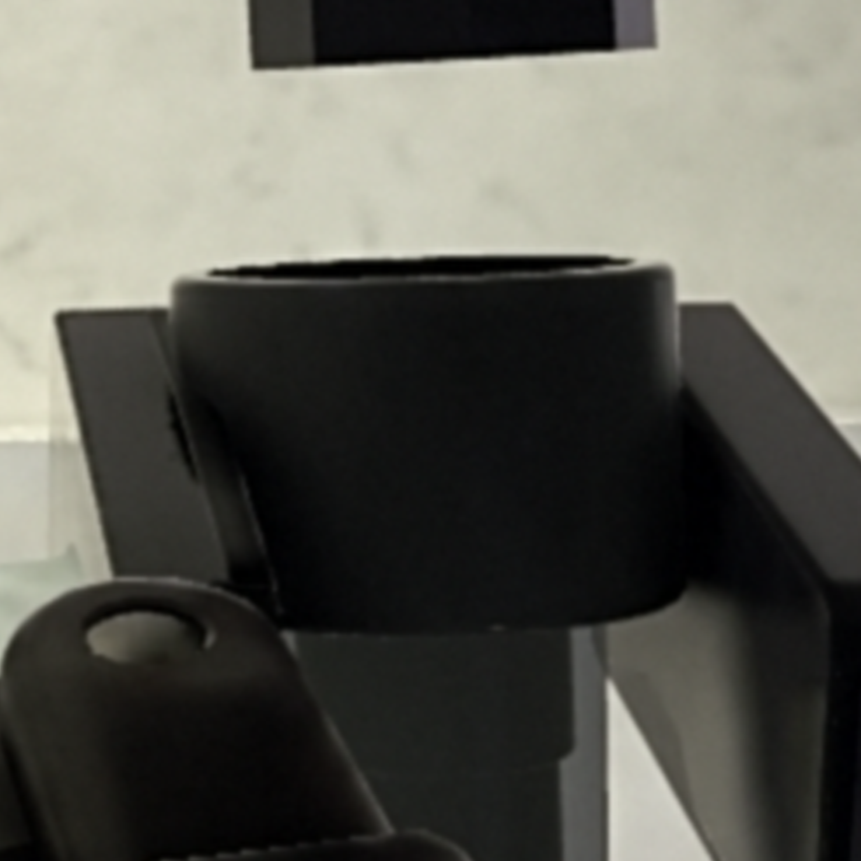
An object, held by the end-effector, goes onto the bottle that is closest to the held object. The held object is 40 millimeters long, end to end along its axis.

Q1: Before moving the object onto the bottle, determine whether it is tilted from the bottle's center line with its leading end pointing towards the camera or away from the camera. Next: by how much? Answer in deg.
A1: 1° away
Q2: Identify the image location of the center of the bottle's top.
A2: [450, 60]
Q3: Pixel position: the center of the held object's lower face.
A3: [418, 266]
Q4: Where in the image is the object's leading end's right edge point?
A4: [675, 259]
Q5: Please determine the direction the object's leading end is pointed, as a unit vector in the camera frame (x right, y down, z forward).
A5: [-0.04, -1.00, 0.01]
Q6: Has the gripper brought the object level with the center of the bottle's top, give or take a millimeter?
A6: No
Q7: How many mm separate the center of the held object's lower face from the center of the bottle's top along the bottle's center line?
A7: 11 mm
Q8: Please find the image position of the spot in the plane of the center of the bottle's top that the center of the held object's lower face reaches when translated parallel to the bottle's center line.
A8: [407, 62]
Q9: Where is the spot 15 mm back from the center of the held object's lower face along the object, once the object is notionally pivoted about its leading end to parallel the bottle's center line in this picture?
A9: [434, 555]
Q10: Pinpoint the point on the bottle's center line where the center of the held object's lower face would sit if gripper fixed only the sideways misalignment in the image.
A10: [461, 264]
